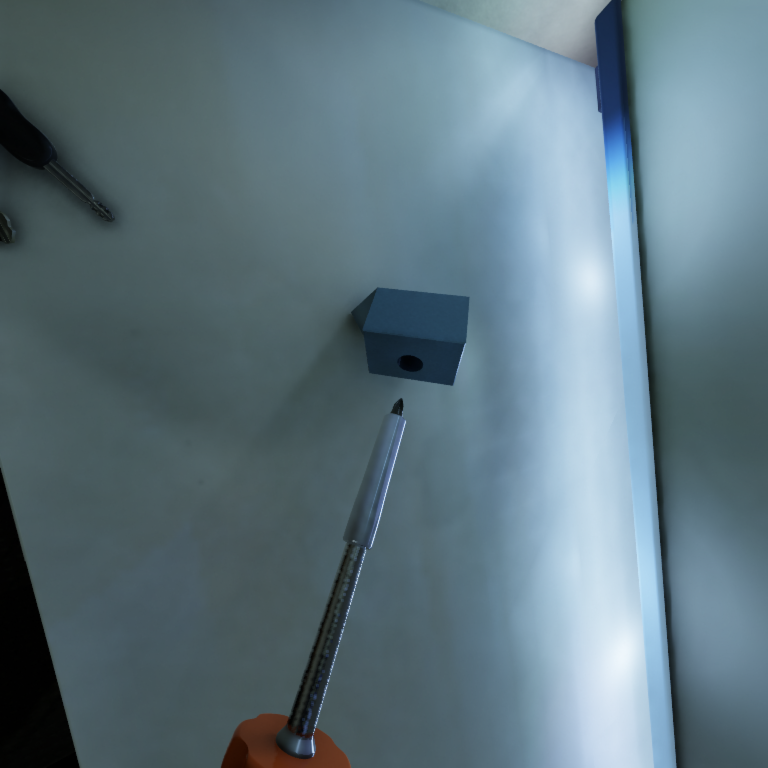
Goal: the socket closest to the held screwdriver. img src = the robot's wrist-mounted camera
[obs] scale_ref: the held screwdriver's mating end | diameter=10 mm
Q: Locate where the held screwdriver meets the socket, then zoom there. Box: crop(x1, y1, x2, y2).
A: crop(320, 320, 480, 480)
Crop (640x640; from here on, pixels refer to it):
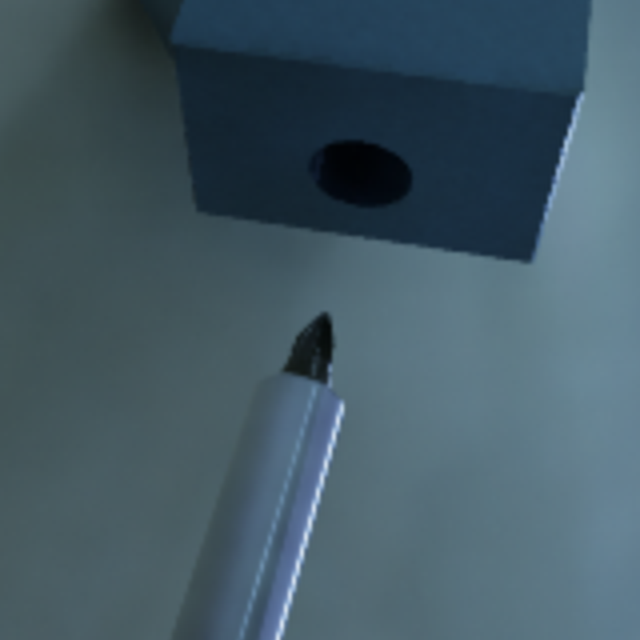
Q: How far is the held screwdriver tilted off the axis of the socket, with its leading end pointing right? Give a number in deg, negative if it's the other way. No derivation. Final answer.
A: 4
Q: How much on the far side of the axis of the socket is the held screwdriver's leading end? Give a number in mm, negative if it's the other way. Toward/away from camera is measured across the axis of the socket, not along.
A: 3.1
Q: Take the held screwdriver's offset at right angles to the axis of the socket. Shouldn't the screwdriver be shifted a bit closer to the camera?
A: Yes
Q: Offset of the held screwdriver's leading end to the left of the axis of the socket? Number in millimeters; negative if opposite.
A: 0.5
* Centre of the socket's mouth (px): (360, 175)
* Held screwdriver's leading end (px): (325, 315)
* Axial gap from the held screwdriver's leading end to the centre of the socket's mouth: 18.1 mm
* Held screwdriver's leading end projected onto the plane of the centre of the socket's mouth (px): (352, 189)
